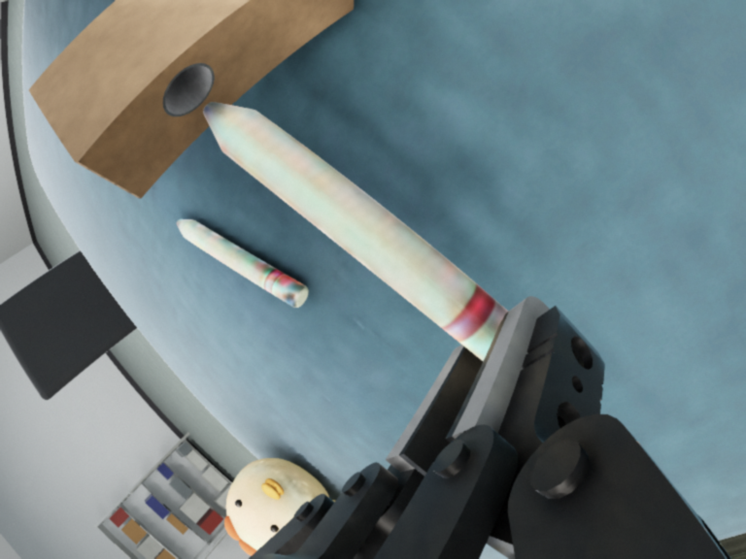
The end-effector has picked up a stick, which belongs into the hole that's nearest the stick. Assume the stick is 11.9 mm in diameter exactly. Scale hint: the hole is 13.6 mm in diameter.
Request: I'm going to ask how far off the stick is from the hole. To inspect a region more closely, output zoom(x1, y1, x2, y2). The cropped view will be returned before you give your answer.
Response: zoom(100, 30, 310, 240)
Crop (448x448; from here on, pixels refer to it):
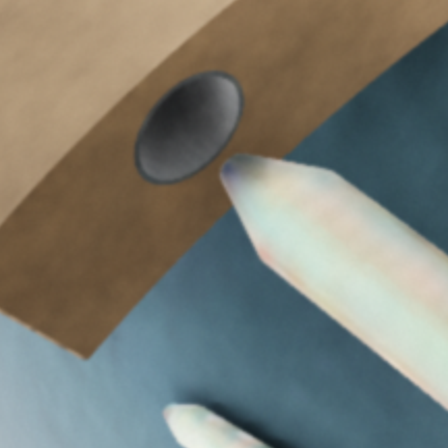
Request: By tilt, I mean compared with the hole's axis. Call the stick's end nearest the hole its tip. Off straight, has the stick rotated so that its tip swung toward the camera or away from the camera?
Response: Toward the camera
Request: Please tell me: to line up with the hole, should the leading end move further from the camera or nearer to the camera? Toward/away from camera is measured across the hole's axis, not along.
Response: nearer
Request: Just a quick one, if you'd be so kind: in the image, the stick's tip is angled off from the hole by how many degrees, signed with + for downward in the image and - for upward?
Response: +3.8°
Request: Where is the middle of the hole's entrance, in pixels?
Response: (190, 129)
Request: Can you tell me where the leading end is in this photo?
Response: (231, 166)
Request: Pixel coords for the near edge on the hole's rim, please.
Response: (161, 103)
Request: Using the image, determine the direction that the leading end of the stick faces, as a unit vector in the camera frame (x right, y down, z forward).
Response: [-0.78, -0.63, -0.03]
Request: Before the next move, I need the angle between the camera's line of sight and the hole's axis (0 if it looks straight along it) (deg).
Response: 49.8
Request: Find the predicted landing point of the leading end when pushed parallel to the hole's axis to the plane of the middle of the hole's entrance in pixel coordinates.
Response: (199, 138)
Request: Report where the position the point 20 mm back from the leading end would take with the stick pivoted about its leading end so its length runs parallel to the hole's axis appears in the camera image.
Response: (347, 270)
